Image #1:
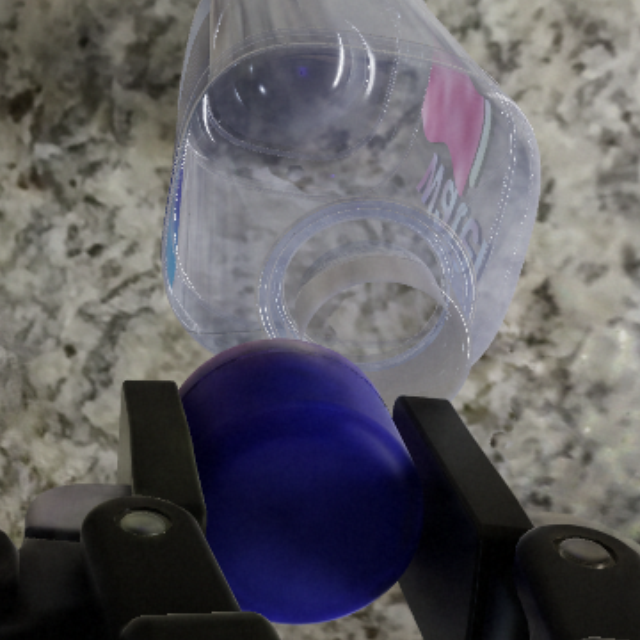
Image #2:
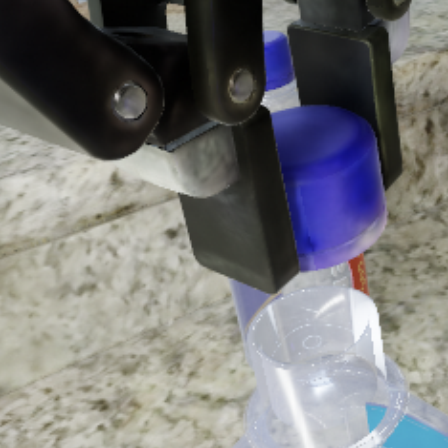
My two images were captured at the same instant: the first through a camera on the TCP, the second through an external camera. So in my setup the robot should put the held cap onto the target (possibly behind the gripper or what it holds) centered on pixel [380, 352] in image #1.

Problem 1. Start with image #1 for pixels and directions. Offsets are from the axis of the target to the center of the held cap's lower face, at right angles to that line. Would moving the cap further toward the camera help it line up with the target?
Yes

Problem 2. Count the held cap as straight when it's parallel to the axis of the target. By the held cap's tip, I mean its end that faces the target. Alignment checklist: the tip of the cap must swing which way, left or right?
right

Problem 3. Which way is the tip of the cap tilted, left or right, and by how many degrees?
Left, 6 degrees

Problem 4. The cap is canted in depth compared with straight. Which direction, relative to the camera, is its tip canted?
Away from the camera

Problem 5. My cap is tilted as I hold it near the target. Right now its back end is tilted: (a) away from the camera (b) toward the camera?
b

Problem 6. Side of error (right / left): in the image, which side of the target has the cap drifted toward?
Left
